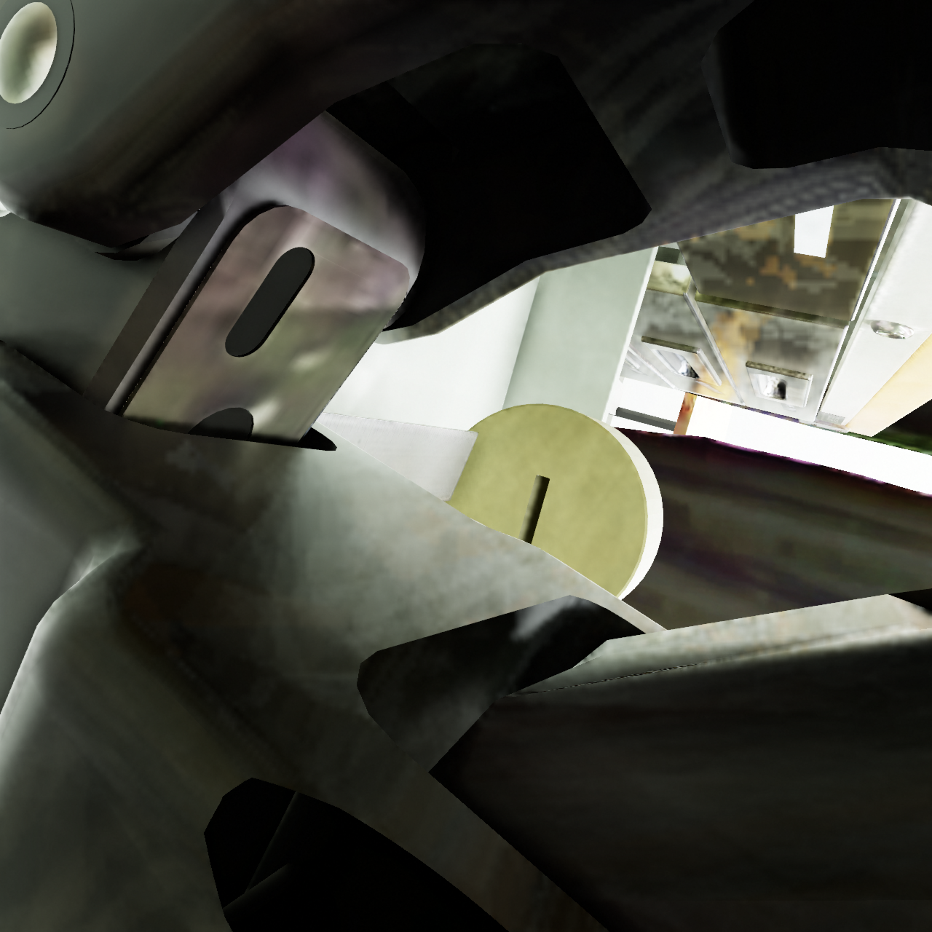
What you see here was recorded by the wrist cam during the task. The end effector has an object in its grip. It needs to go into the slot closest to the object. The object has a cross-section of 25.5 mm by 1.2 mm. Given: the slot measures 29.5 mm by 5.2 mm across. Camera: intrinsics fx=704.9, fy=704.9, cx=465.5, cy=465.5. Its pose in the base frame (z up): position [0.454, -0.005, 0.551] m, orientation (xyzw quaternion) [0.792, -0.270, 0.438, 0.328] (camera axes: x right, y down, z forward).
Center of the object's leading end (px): [463, 466]
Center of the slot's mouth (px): [531, 517]
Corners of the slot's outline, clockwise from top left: [536, 474], [550, 478], [526, 559], [513, 555]
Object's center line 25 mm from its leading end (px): [435, 466]
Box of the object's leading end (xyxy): [447, 431, 479, 500]
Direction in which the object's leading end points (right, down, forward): [0.34, 0.00, 0.94]
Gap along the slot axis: 14 mm
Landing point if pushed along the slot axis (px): [479, 467]

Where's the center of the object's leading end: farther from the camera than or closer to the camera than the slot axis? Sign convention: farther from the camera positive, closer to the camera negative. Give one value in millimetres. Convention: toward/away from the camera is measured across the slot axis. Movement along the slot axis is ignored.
20

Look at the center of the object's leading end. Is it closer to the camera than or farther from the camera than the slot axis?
Farther

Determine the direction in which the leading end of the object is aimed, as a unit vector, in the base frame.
[0.65, -0.76, -0.08]

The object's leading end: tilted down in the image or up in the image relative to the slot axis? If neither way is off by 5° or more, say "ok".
ok

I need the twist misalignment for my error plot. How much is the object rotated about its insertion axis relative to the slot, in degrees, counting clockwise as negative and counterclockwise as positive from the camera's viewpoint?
-8°

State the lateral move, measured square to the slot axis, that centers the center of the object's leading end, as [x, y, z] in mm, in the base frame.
[-8.3, -6.9, 24.1]

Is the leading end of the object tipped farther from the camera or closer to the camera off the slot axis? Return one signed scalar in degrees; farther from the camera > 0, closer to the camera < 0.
4

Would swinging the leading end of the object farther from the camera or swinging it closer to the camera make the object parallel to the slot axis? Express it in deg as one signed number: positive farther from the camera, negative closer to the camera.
-4

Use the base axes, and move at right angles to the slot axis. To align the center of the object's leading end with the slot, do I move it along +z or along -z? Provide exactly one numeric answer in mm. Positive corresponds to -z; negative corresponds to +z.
-24
